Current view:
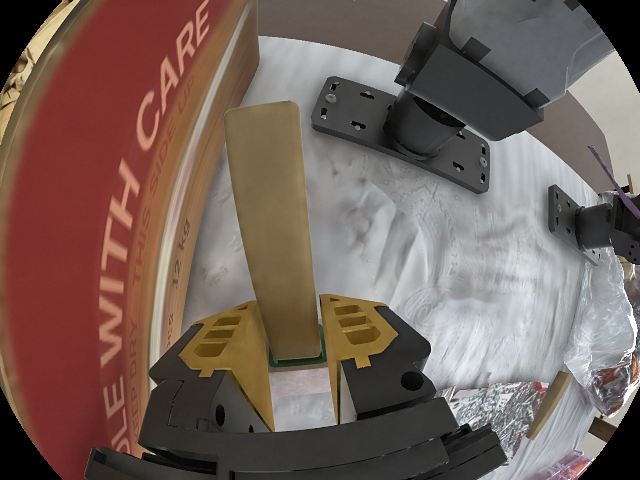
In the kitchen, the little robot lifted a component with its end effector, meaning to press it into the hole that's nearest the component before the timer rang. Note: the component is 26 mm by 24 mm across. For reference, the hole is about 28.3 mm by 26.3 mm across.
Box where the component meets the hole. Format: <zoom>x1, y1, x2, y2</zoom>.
<zoom>210, 160, 470, 420</zoom>
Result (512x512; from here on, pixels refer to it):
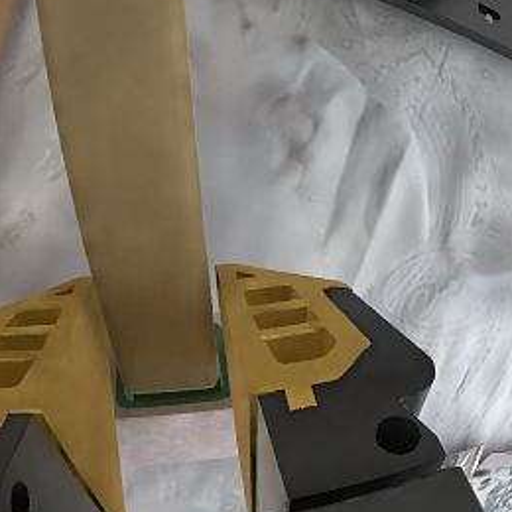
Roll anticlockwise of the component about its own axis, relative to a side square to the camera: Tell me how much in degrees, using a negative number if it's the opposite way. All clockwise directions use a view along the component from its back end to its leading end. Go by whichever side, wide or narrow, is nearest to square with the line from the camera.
-7
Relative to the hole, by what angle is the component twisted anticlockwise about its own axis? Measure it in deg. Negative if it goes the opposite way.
-2
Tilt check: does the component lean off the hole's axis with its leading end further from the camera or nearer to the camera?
nearer
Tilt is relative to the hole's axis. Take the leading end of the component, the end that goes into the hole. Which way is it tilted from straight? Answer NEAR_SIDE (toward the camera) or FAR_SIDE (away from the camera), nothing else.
NEAR_SIDE
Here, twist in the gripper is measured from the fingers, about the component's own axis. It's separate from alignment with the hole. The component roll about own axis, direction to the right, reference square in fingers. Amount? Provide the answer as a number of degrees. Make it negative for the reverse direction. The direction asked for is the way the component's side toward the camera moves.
-2
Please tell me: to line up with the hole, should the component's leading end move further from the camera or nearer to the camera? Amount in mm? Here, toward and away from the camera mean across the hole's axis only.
3.9 mm further
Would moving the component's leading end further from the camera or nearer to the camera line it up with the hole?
further
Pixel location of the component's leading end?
(171, 362)
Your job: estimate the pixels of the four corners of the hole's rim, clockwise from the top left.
(126, 336), (214, 327), (224, 392), (124, 402)
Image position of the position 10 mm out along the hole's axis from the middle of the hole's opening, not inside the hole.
(167, 342)
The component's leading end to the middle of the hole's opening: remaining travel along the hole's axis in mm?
5.1 mm
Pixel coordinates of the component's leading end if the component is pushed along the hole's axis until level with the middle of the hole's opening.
(174, 373)
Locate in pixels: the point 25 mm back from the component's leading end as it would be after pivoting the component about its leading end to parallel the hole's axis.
(160, 300)
